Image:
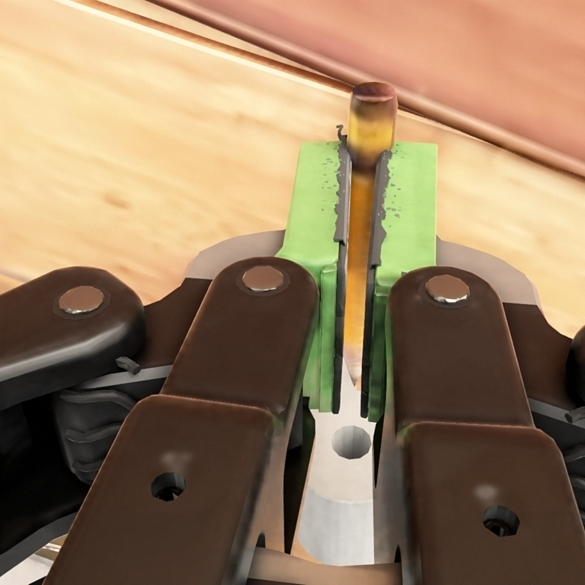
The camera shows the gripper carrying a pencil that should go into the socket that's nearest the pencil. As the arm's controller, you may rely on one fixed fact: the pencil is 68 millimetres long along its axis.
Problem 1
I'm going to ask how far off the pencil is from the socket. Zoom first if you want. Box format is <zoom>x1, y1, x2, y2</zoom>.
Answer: <zoom>240, 310, 450, 520</zoom>
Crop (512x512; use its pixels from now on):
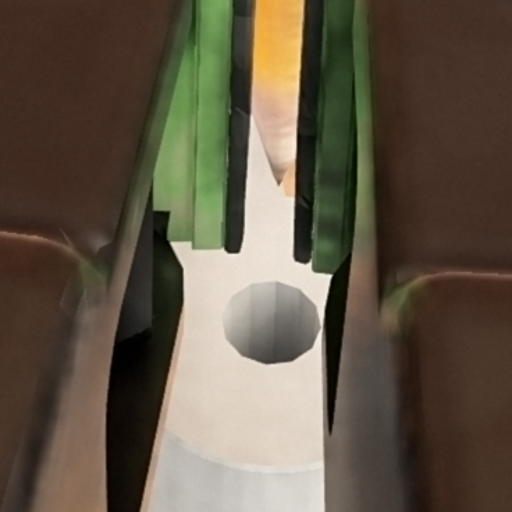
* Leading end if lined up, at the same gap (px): [273, 256]
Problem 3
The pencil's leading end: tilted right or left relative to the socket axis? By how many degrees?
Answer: 1 degree left
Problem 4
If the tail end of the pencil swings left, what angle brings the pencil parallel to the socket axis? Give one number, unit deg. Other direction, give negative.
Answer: 1
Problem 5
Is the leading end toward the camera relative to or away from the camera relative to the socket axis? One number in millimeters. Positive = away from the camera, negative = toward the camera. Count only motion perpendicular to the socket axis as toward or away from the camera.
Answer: 7.4
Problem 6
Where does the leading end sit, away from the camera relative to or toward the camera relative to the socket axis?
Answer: Away
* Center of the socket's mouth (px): [271, 322]
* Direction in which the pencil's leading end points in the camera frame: [0.02, 0.73, 0.69]
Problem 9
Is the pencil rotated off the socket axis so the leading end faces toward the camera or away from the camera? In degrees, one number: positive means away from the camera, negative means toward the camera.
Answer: -1
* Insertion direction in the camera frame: [0.04, 0.71, 0.70]
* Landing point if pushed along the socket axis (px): [275, 252]
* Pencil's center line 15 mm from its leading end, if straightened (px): [282, 71]
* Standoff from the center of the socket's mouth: 9.6 mm
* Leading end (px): [278, 186]
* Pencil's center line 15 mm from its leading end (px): [285, 69]
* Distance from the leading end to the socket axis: 7.4 mm
